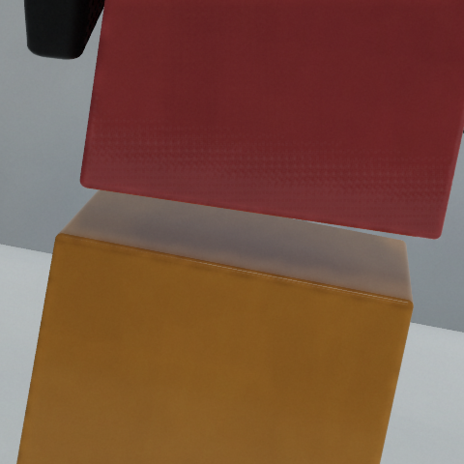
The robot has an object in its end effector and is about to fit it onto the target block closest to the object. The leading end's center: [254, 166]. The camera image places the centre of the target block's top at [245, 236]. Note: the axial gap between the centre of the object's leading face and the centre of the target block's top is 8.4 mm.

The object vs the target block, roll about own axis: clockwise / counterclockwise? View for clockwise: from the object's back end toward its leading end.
Counterclockwise
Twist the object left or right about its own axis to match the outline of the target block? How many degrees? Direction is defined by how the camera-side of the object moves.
Left, 7°
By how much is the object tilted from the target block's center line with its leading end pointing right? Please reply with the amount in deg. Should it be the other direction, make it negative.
+1
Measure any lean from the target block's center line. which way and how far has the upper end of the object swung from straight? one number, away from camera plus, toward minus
-7°
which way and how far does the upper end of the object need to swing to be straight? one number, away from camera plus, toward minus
+7°
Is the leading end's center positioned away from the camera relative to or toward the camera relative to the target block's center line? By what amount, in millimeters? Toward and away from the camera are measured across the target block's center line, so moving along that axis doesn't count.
0 mm
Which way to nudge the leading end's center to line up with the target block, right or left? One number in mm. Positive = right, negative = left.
0
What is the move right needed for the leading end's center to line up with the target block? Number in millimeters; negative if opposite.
0
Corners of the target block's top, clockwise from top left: [101, 180], [409, 239], [416, 303], [53, 232]
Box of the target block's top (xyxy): [53, 180, 416, 303]
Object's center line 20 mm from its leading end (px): [283, 1]
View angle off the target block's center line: 80°
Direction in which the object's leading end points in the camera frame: [-0.15, 0.93, 0.33]
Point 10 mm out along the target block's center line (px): [260, 154]
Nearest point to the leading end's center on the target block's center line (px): [258, 167]
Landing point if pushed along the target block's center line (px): [241, 235]
